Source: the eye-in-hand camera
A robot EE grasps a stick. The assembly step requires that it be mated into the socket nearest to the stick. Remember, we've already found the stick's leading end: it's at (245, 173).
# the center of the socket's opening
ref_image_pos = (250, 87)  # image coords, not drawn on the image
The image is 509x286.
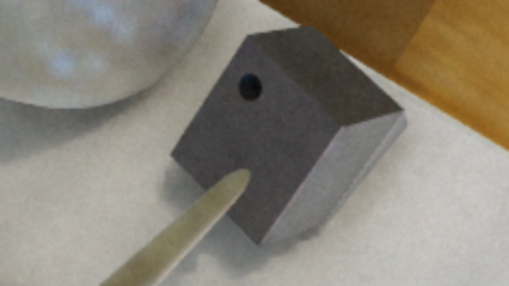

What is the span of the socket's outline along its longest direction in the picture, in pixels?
28

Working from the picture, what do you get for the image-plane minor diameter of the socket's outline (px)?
23

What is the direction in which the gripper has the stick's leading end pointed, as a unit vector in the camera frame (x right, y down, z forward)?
[0.09, -0.03, 1.00]

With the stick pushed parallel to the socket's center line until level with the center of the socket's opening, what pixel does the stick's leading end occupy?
(277, 163)

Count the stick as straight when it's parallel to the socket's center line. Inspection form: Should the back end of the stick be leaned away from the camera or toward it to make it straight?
The back end should be leaned 24° away from the camera.

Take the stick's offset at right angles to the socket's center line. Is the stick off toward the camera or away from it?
toward

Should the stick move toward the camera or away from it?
away

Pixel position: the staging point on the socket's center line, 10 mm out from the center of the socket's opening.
(225, 92)

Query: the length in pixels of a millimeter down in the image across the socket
4.4

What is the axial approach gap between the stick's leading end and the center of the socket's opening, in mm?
13.4

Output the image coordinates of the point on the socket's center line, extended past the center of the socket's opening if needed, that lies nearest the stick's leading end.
(216, 94)

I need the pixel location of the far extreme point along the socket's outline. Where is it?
(239, 90)
